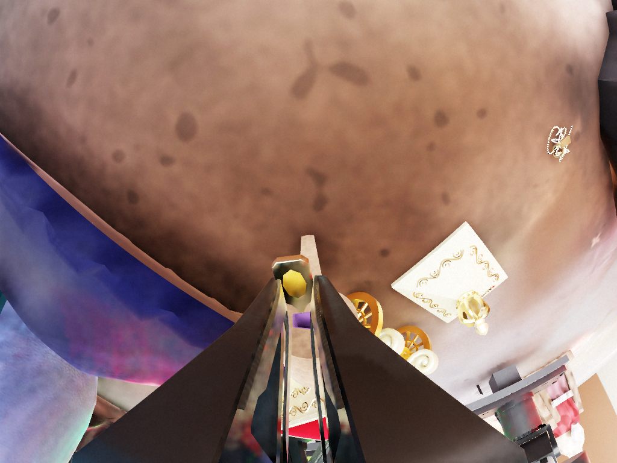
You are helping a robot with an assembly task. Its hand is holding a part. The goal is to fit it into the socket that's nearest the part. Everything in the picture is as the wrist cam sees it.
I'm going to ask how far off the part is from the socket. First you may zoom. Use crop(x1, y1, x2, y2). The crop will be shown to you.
crop(170, 200, 390, 420)
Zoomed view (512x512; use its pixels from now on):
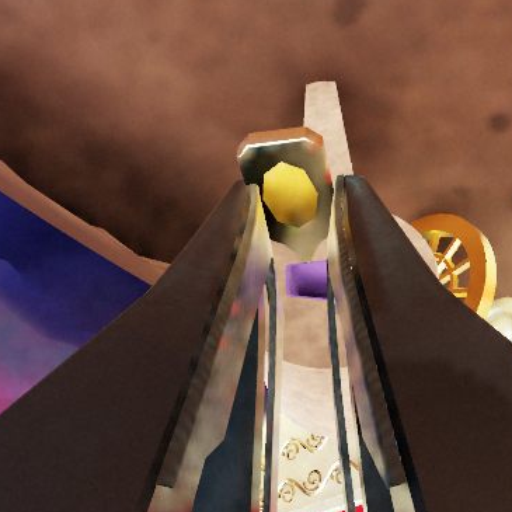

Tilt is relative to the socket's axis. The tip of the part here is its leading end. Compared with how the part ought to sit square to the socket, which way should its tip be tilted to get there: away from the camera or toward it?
Away from the camera

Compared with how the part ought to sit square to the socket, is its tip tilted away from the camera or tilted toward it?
Toward it

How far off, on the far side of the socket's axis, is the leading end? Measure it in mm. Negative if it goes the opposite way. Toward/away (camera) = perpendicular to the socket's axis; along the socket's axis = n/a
-12.3
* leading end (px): [309, 258]
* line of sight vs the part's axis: 43 deg
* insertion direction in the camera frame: [0.13, 0.81, 0.58]
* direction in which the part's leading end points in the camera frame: [0.16, 0.84, 0.51]
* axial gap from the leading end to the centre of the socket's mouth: 23.4 mm
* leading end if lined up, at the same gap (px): [317, 200]
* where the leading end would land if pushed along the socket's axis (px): [328, 333]
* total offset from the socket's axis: 12.8 mm
